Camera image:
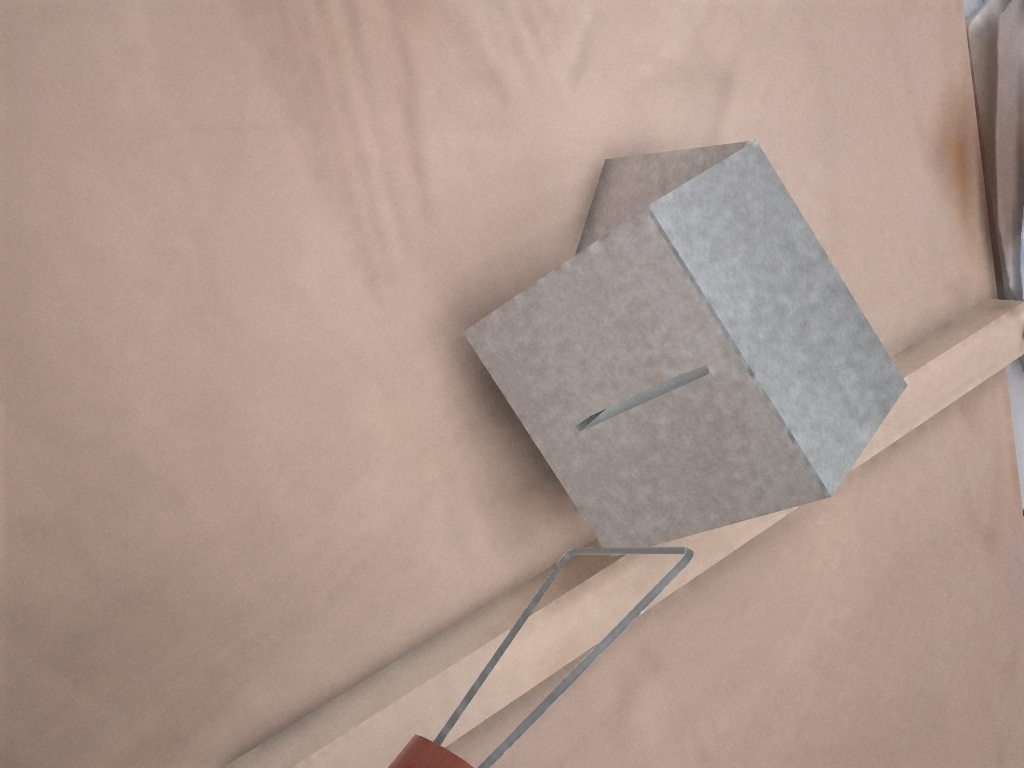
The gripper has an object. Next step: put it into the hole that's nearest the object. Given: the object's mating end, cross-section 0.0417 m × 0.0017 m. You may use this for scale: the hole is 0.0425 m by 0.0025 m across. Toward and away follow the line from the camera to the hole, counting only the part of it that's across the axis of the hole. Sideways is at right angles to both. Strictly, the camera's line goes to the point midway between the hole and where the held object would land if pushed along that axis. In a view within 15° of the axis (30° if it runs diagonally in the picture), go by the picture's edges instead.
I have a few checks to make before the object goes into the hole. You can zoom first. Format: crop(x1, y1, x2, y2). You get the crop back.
crop(370, 158, 980, 768)
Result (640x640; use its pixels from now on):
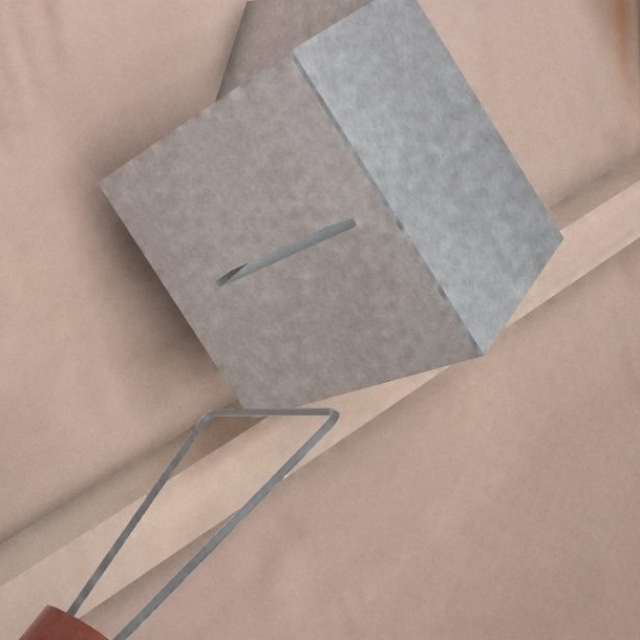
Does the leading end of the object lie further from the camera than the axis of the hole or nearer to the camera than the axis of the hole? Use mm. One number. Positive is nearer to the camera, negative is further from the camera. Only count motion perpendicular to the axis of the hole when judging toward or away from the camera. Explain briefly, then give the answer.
Leading end at (270, 408), hole at (279, 254)
Gap along the axis ≈ 38.7 mm
Pushed straight in, it lands at (366, 303)
Its miss has a component of 26.1 px nearer to the camera
Scale that way ≈ 3.59 px/mm
Offset = 26.1 / 3.59 = 7.3 mm
So: 7.3
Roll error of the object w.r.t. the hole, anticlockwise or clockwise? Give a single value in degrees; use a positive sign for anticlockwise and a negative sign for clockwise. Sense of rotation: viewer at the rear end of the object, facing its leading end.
-1
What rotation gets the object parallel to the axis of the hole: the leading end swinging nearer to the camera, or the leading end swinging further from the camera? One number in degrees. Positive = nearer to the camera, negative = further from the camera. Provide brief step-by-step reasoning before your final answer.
If it were straight, the object would be seen about 49° from end-on
It's seen about 67° from end-on
Its rear end leans 67 - 49 = 18° further from the camera, so its leading end points nearer to the camera
So: -18
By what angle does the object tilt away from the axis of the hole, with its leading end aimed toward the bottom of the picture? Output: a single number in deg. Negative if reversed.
-5
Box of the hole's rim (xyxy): [217, 221, 355, 284]
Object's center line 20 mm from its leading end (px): (202, 495)
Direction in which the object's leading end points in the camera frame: [0.62, -0.64, 0.44]
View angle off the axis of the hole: 42°
